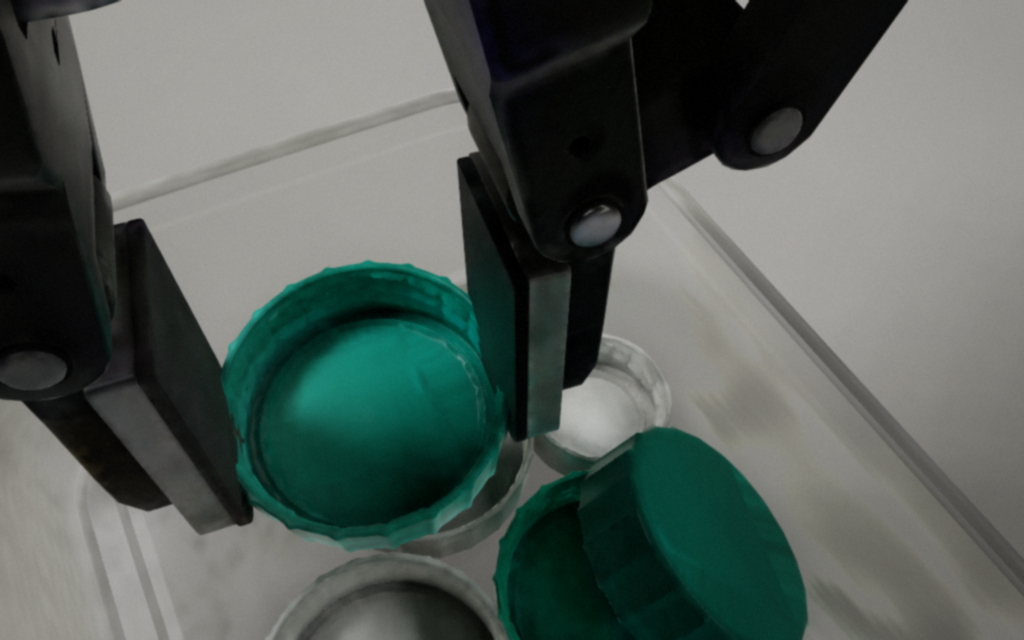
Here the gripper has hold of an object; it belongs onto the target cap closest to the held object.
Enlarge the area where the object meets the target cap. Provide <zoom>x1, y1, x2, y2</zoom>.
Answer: <zoom>80, 40, 680, 640</zoom>
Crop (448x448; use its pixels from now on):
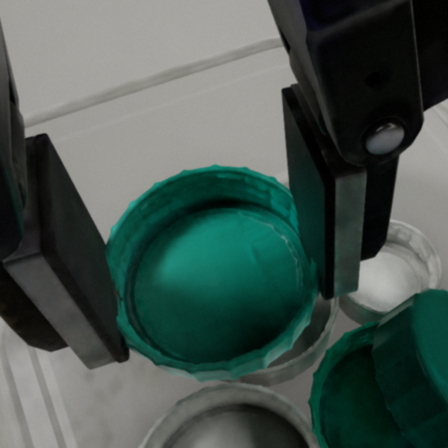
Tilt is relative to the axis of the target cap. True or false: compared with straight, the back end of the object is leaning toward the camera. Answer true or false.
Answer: true
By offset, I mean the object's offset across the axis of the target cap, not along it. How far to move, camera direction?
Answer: 7 mm away from the camera.
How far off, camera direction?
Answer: 7 mm too close to the camera.
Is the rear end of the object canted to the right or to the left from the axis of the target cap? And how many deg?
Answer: left, 2°
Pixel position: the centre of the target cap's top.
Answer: (257, 292)
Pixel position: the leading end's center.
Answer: (220, 283)
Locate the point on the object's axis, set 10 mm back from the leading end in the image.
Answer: (214, 262)
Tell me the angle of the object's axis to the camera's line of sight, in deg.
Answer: 24°
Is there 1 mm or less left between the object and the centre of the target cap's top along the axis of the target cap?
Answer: no
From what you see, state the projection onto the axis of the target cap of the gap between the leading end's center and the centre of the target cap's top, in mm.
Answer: 21 mm
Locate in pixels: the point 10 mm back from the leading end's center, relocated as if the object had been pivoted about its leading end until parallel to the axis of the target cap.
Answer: (215, 258)
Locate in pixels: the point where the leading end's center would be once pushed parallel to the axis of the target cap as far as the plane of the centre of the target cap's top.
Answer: (228, 324)
